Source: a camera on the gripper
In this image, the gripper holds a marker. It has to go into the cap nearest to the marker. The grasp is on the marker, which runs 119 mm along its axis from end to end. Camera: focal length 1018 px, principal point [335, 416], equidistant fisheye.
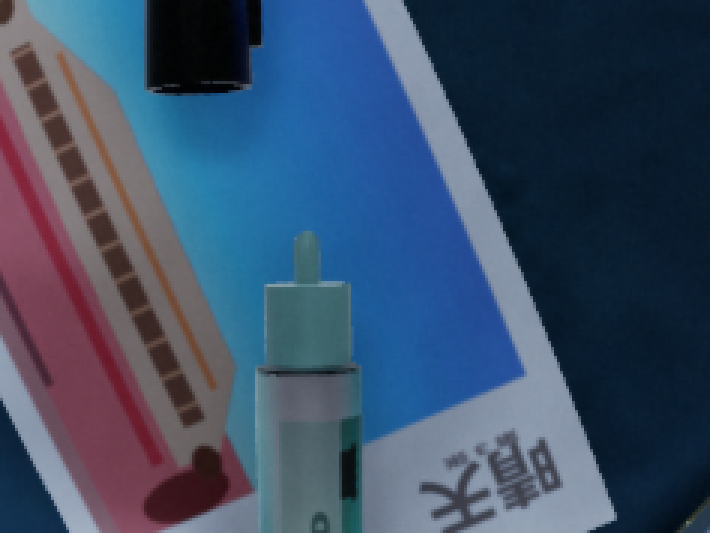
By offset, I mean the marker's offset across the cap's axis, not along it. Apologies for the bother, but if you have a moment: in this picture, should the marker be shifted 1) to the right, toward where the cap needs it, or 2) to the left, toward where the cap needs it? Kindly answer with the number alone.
2
